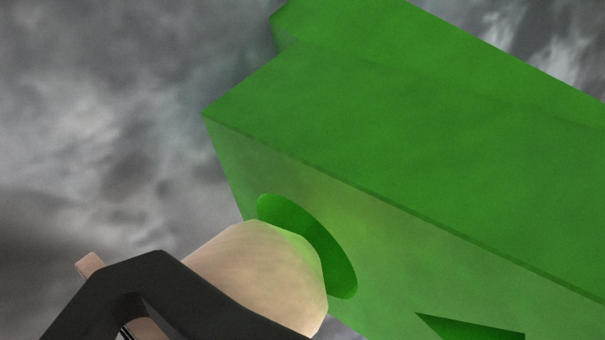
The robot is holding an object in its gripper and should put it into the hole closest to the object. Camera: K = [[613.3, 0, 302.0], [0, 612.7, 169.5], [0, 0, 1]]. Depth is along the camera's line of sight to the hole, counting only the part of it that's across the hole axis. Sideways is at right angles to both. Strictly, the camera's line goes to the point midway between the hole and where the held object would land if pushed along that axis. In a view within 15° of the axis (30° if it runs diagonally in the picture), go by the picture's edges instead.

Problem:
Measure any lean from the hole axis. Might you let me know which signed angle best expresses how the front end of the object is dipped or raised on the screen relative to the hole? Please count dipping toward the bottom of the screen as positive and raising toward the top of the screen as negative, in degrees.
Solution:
+4°

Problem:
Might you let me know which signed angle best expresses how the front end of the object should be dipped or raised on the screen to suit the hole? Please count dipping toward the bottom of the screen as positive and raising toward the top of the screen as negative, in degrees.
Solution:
-4°

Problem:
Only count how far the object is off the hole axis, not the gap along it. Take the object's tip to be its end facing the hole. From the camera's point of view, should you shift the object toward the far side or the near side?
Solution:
The far side

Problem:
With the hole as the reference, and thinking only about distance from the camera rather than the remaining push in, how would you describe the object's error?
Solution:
Closer to the camera than the target

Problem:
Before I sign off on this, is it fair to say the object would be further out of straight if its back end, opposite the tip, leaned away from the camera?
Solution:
Yes

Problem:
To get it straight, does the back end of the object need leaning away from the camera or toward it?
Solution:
Toward the camera
